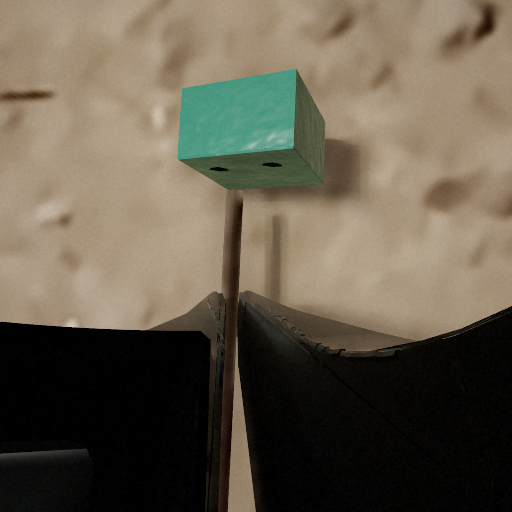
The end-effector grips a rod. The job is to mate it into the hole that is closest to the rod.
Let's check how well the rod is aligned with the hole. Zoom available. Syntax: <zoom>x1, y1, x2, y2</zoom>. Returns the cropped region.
<zoom>150, 120, 330, 300</zoom>
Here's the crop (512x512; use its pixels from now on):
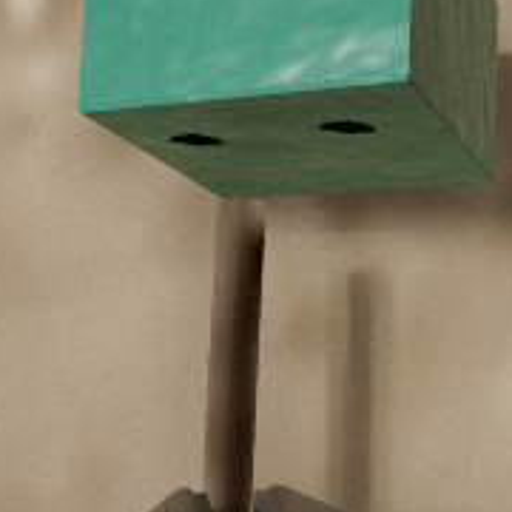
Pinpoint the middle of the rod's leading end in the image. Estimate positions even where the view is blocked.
(243, 200)
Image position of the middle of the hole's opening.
(193, 140)
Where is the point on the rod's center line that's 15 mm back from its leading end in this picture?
(234, 354)
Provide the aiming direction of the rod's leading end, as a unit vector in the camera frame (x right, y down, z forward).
[0.05, -0.99, 0.10]
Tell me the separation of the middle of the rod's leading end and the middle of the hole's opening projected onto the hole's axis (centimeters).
0.6 cm
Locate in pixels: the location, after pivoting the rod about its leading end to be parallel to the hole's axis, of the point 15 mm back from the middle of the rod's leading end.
(235, 354)
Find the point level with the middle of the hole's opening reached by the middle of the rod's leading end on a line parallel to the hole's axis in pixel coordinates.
(246, 145)
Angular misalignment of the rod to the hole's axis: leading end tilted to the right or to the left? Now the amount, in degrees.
0°
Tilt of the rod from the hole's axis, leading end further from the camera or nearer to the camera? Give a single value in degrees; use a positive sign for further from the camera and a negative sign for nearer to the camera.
-1
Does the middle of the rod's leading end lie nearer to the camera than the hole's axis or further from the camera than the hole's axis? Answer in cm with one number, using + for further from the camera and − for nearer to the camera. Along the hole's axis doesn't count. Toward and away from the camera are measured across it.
0.0
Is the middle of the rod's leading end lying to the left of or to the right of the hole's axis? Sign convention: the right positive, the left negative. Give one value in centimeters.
0.5
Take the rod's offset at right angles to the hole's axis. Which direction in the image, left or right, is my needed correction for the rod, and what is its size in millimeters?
Left, 5 mm
